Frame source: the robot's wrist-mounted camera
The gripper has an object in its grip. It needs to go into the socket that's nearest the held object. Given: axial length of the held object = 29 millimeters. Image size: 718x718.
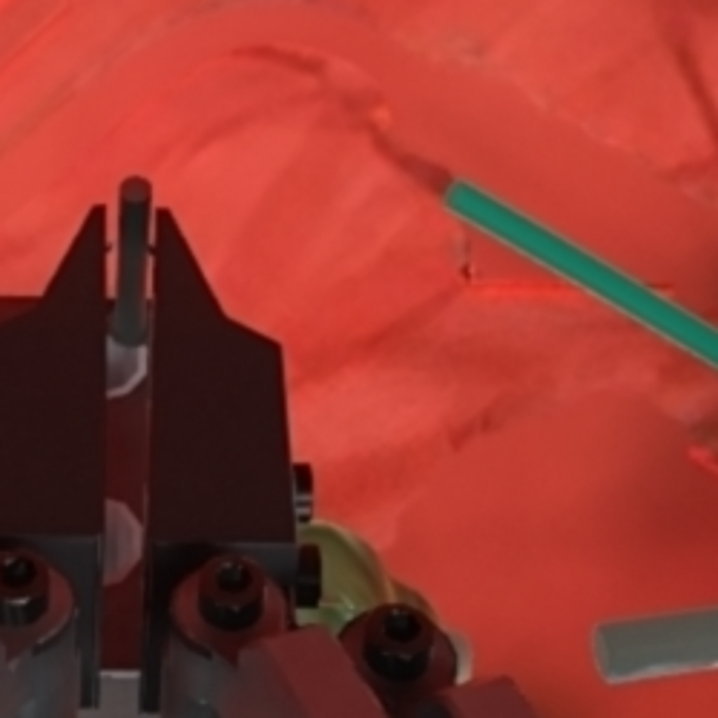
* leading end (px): (129, 335)
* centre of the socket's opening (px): (101, 359)
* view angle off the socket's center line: 34 degrees
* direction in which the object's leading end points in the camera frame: [-0.07, 0.73, 0.68]
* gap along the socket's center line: 2.3 mm
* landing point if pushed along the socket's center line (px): (128, 346)
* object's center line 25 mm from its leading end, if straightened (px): (132, 208)

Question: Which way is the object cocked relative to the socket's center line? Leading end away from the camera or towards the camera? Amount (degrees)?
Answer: 0 degrees

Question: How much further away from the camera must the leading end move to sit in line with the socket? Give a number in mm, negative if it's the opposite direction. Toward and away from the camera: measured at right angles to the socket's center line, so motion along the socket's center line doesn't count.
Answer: -2.0

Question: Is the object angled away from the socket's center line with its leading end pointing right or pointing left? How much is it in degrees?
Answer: left, 1 degree

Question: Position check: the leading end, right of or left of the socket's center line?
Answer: right

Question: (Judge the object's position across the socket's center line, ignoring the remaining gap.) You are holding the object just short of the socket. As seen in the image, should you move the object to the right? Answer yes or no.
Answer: No
